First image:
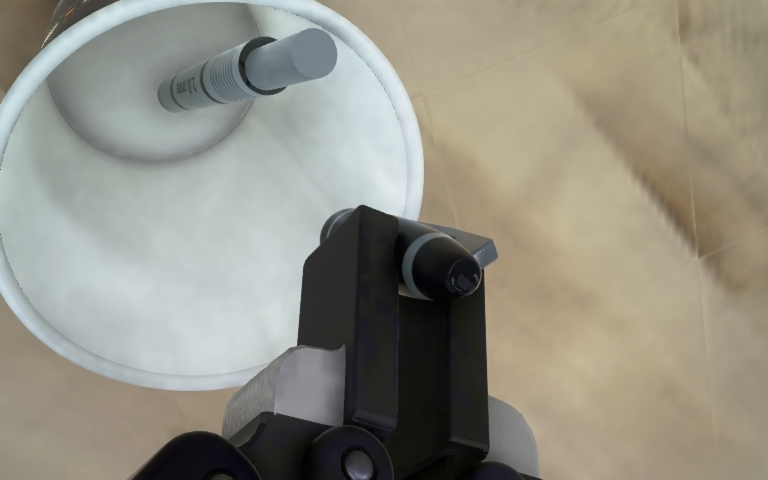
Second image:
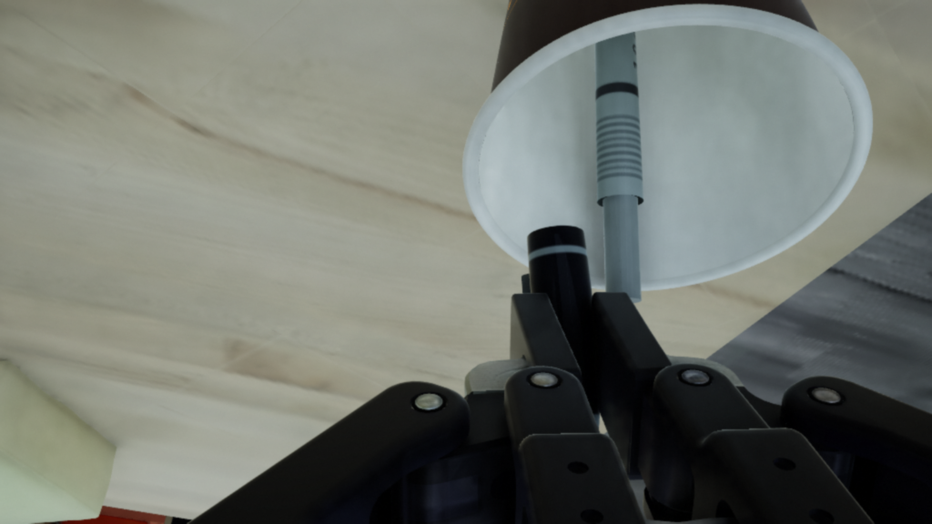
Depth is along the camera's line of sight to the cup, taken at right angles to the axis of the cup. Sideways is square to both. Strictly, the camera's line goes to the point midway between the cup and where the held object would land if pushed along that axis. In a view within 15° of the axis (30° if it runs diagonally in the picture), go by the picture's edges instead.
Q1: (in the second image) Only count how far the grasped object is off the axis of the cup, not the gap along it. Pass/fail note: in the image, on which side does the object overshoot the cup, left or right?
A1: Left

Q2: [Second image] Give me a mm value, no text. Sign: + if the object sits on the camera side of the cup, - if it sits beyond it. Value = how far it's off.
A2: -0.9

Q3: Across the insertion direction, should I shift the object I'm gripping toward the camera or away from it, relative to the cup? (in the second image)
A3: I should shift it toward the camera.

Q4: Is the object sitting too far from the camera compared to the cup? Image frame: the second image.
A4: Yes

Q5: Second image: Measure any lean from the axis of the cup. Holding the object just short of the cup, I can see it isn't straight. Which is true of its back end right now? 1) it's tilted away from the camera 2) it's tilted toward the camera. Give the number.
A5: 1
